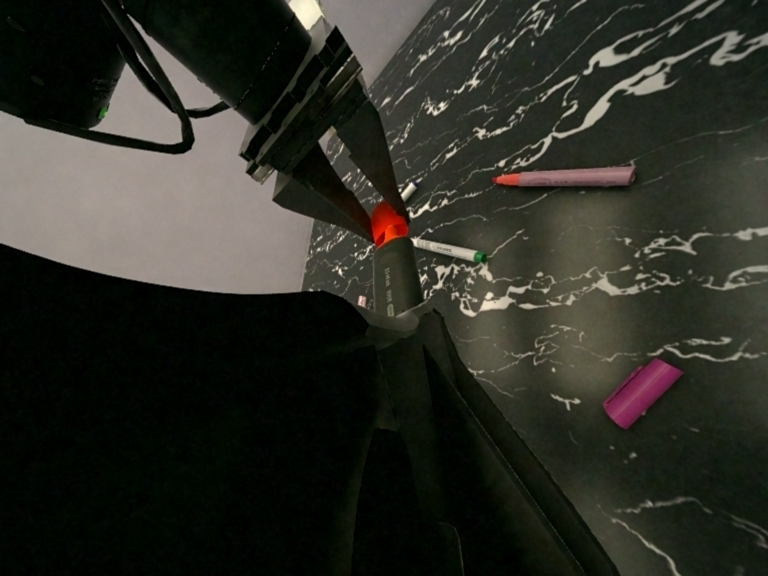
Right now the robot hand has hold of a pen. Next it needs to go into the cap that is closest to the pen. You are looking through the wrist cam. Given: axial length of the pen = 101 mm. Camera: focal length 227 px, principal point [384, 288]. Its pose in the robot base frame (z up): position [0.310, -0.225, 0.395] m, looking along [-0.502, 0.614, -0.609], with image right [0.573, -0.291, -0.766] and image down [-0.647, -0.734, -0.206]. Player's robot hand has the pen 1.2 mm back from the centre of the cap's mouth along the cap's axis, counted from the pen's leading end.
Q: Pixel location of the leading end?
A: [390, 225]
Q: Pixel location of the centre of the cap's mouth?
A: [391, 237]
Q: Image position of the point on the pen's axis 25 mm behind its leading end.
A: [392, 249]
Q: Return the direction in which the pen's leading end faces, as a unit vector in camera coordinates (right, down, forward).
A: [-0.04, -0.75, 0.66]
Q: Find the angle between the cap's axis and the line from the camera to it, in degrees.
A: 44
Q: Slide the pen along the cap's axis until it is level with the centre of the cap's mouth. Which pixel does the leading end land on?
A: [389, 224]
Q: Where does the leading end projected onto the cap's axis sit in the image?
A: [391, 238]
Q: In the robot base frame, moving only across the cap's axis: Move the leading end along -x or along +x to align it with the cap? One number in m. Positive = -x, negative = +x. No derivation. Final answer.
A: +0.0082
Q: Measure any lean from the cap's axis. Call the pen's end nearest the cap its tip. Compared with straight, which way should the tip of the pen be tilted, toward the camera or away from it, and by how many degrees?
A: Toward the camera, 8°
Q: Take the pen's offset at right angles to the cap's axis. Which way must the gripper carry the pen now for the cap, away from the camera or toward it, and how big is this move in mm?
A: Away from the camera, 11.5 mm.
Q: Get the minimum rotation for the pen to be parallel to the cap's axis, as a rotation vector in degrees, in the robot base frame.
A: [10, -1, 0]
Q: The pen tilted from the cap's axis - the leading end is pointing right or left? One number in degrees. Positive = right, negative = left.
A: +6
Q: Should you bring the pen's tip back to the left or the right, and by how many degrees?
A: The left, 6°
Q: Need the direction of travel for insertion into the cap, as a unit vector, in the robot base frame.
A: [0.14, 0.99, -0.04]
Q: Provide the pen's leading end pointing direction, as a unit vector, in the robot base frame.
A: [0.14, 0.97, -0.22]
